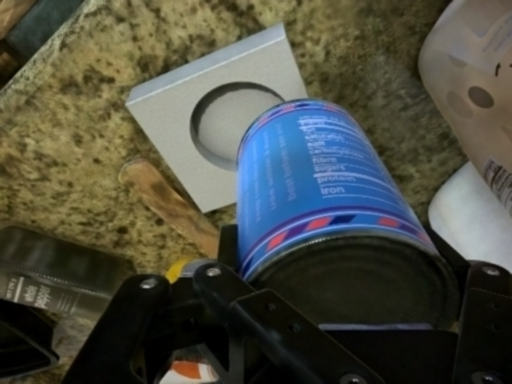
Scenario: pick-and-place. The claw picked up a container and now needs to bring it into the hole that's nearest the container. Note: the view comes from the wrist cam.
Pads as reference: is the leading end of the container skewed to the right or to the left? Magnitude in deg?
Left, 1 deg
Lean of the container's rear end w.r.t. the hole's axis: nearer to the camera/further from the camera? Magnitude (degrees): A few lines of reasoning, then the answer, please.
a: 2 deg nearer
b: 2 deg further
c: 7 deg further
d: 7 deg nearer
If it were straight, the container would be seen about 37° from end-on
It's seen about 30° from end-on
Its rear end leans 37 - 30 = 7° nearer to the camera, so its leading end points further from the camera
Answer: d
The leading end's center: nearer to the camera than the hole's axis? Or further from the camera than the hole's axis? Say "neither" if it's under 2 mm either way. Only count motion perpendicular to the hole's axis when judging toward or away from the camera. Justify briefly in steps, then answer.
Leading end at (302, 161), hole at (242, 130)
Gap along the axis ≈ 76.2 mm
Pushed straight in, it lands at (290, 98)
Its miss has a component of 27.9 px nearer to the camera
Scale that way ≈ 1.2 px/mm
Offset = 27.9 / 1.2 = 23.2 mm
Answer: Nearer
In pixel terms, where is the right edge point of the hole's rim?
(295, 126)
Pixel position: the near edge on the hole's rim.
(235, 81)
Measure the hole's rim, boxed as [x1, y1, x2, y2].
[189, 81, 294, 172]
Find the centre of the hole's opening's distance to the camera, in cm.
30.2 cm
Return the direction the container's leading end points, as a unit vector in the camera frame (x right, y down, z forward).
[-0.03, -0.54, 0.84]
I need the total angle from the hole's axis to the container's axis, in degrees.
8 deg
